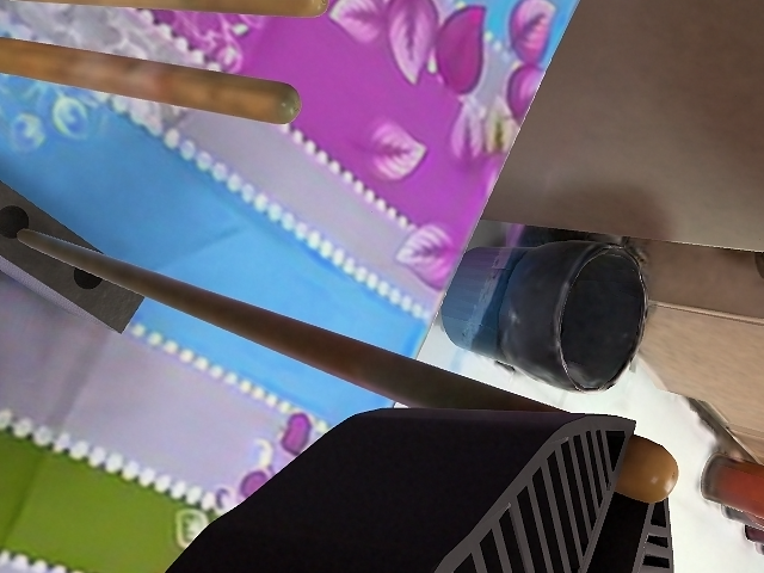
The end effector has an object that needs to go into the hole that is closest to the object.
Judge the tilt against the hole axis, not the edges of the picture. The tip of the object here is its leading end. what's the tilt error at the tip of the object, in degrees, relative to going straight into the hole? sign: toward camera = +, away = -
-2.4°
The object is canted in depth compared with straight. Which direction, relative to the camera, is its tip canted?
Away from the camera
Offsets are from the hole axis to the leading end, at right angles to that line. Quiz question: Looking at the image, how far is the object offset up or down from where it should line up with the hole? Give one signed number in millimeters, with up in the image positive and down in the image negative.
-3.2 mm
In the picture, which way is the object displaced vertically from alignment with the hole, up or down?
Down
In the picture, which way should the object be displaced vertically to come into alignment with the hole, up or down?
Up
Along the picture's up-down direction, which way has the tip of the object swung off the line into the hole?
Upward
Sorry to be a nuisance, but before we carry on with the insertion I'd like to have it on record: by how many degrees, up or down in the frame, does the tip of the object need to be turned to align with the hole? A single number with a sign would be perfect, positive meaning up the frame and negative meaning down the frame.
-2.0°
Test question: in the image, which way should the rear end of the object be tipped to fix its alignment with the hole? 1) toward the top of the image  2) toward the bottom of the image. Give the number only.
1
